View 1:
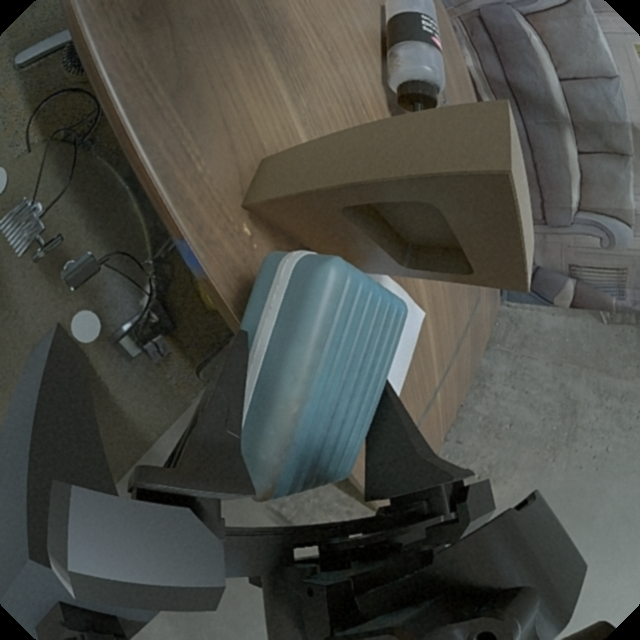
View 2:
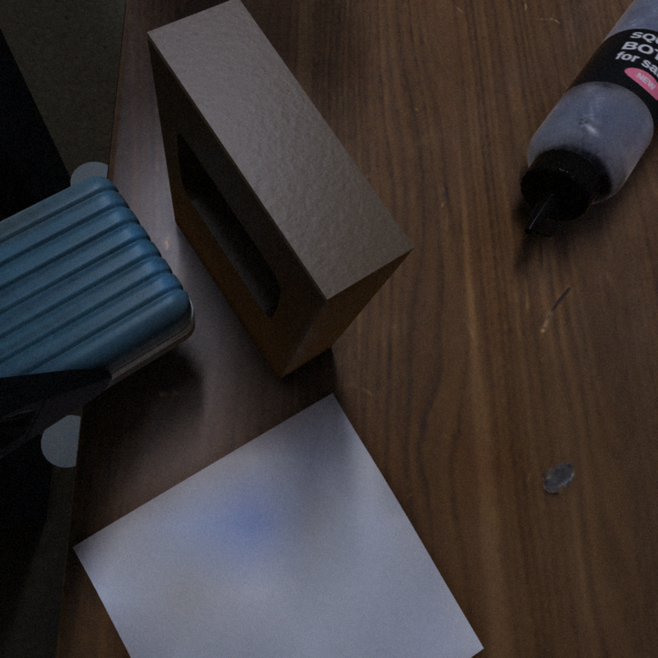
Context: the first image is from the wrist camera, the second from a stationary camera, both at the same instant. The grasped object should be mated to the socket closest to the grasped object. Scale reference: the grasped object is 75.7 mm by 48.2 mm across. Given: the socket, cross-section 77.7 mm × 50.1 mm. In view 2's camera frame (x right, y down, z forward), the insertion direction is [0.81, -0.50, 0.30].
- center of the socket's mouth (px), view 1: (415, 243)
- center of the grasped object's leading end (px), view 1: (345, 273)
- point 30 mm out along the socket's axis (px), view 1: (401, 298)
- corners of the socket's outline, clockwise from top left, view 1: (333, 206), (433, 199), (476, 276), (403, 269)
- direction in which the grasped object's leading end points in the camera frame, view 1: [0.31, -0.95, 0.03]
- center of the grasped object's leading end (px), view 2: (158, 252)
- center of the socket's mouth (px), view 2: (226, 231)
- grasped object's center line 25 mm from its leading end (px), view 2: (108, 280)
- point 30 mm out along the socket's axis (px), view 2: (162, 265)
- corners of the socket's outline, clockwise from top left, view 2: (174, 123), (284, 288), (271, 324), (181, 187)
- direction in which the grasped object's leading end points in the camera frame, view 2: [0.81, -0.53, 0.26]
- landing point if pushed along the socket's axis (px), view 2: (207, 227)
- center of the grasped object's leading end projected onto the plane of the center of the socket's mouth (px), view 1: (358, 229)
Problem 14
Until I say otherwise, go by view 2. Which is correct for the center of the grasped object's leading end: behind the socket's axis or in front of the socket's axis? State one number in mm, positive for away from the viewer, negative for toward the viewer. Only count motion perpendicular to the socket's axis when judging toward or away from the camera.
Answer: 29.8
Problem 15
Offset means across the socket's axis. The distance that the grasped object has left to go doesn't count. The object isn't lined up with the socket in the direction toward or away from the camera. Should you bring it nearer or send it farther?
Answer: Nearer
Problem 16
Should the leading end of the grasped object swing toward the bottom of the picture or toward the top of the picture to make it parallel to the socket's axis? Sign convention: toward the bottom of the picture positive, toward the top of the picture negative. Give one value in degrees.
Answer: 2
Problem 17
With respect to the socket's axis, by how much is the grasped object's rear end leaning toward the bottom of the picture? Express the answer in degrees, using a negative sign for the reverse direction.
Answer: 2
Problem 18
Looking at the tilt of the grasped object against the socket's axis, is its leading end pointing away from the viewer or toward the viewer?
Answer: toward
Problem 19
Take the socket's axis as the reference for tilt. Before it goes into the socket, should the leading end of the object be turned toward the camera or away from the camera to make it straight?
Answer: away
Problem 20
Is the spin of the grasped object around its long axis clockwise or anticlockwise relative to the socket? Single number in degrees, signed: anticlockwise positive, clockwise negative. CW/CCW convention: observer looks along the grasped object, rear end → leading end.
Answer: -1
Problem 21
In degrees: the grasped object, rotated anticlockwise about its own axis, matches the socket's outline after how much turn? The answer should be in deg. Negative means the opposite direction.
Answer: 1
